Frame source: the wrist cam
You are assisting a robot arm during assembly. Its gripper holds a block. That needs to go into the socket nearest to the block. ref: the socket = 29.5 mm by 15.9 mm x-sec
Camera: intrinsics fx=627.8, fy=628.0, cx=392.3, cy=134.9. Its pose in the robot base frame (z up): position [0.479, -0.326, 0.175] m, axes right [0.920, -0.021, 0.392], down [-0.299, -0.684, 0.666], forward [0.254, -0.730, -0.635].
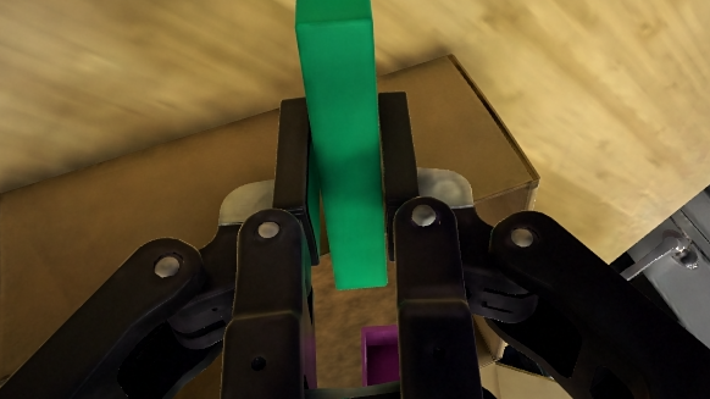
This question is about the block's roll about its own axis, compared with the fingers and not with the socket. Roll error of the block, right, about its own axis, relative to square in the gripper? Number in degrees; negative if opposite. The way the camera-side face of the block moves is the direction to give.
1.0
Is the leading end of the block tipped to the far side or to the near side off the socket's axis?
Near side
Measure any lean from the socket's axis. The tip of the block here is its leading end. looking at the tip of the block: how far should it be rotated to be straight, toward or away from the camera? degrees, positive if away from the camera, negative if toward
+3.2°
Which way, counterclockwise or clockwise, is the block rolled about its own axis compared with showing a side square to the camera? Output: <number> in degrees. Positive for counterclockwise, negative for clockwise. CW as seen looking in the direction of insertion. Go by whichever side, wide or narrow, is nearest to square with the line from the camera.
-2.0
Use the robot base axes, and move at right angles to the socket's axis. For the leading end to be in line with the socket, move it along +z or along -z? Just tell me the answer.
+z
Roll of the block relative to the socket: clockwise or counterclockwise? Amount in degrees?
Counterclockwise, 2.2°
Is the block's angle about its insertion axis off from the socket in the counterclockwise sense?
Yes.
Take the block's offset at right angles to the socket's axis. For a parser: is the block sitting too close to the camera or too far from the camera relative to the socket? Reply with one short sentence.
It is too far from the camera.
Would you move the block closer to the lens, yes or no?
Yes
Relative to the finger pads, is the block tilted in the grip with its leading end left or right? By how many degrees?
Left, 0.1°
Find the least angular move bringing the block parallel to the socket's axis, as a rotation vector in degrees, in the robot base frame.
[3, 0, 1]
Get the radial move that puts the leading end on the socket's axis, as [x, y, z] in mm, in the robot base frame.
[4.5, 0.0, 3.3]
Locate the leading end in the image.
[359, 248]
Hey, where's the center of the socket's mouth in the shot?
[385, 366]
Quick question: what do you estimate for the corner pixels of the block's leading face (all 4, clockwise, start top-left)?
[334, 214], [380, 210], [387, 287], [336, 291]
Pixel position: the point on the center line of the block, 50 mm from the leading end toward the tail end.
[347, 127]
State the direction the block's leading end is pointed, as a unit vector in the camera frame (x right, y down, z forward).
[0.03, 0.72, 0.69]
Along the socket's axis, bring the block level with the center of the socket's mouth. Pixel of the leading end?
[371, 363]
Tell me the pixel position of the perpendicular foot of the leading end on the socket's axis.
[377, 252]
